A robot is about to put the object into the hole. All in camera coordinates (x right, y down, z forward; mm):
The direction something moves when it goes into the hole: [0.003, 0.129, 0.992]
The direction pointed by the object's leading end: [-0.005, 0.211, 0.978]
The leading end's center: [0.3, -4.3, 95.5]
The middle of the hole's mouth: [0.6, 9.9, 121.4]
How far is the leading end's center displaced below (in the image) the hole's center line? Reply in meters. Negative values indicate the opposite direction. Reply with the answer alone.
-0.0107
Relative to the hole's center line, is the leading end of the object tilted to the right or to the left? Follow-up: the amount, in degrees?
0°
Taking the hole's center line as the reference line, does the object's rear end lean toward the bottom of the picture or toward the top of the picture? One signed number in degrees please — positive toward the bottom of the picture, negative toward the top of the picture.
-5
